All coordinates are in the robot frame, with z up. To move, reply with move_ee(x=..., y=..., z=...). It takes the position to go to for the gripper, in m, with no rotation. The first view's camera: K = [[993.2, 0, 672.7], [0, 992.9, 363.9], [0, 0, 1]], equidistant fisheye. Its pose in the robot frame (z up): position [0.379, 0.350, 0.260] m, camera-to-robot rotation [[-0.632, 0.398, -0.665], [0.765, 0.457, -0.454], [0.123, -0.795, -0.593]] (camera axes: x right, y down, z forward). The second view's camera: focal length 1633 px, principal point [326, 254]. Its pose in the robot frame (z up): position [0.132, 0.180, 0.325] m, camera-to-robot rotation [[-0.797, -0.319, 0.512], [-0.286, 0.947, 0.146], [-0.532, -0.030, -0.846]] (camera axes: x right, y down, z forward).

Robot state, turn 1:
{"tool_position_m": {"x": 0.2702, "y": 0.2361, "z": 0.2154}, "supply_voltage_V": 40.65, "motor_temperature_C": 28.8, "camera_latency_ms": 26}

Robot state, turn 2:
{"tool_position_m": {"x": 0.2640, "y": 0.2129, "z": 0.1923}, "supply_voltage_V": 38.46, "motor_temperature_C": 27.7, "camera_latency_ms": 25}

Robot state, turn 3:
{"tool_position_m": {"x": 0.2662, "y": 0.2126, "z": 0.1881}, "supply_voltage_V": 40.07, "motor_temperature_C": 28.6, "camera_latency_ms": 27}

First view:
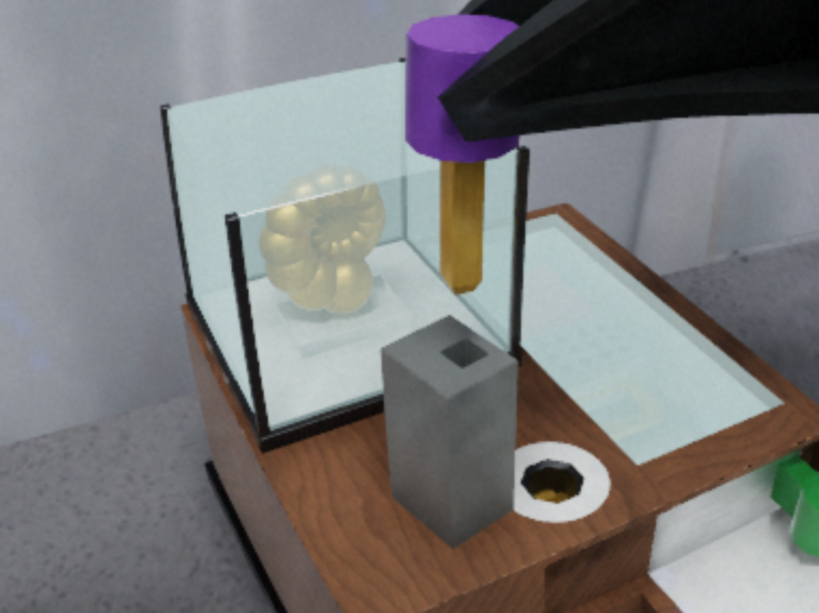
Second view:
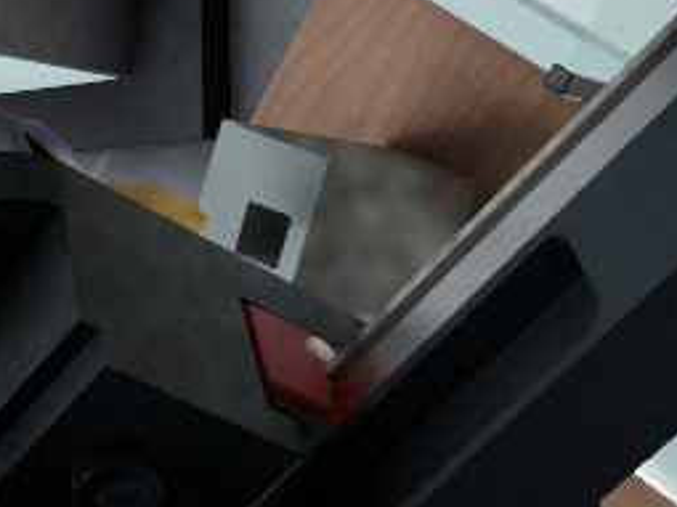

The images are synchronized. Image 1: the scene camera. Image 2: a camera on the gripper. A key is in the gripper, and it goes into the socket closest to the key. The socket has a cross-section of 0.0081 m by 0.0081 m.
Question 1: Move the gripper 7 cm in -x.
move_ee(x=0.1962, y=0.2126, z=0.1881)
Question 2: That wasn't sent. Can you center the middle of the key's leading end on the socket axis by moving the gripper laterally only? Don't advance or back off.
move_ee(x=0.2658, y=0.2132, z=0.1881)
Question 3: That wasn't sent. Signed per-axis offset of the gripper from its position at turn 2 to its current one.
{"x": 0.0022, "y": -0.0003, "z": -0.0042}
